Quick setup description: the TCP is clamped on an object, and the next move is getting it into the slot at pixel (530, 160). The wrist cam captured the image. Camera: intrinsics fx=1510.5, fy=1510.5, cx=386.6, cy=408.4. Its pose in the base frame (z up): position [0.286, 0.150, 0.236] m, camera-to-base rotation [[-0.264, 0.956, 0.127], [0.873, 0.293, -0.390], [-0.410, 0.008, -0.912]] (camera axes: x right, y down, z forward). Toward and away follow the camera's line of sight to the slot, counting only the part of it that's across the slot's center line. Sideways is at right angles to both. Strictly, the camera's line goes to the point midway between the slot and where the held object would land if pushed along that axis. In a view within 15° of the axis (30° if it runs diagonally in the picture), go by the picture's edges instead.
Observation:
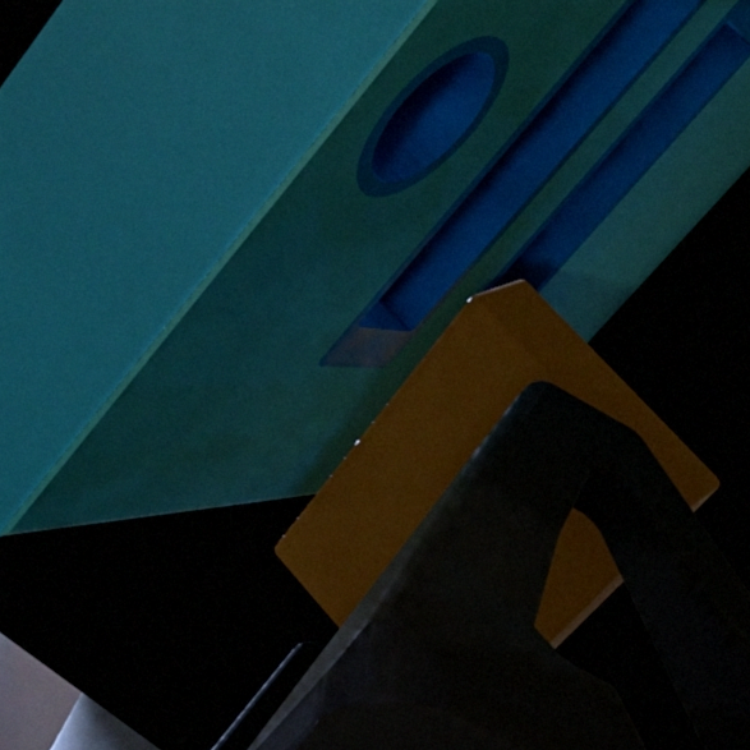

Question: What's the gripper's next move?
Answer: Tilt the object's back end 3° toward the camera, pivoting on its leading end. Turn it 16° clockwise, as seen from its back end. Move the object 32.7 mm right and 22.8 mm toward the camera. Then push it straight in.
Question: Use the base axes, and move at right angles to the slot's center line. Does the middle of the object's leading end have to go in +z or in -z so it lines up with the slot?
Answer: +z
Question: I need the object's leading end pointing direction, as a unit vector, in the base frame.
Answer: [-0.48, -0.88, 0.04]
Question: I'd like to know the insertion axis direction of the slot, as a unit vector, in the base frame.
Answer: [-0.46, -0.89, 0.00]
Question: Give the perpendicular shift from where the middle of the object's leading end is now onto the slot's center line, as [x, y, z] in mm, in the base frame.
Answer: [-32.8, 16.8, 15.1]
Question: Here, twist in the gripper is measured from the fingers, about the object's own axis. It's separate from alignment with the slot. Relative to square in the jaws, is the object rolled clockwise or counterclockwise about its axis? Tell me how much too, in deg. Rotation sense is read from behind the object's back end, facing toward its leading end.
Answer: 0°
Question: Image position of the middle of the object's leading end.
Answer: (392, 418)
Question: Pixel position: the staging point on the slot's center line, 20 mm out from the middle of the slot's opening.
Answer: (659, 283)
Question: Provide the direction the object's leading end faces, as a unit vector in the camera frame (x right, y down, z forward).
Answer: [-0.65, -0.72, 0.24]
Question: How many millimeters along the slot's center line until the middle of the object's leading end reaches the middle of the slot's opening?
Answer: 3.1 mm
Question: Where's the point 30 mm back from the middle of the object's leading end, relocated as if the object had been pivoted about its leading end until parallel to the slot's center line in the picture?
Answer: (556, 593)
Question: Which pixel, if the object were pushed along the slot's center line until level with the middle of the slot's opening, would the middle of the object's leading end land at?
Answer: (375, 401)
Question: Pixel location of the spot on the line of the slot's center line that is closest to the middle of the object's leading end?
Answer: (549, 179)
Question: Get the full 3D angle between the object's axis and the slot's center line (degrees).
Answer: 3°
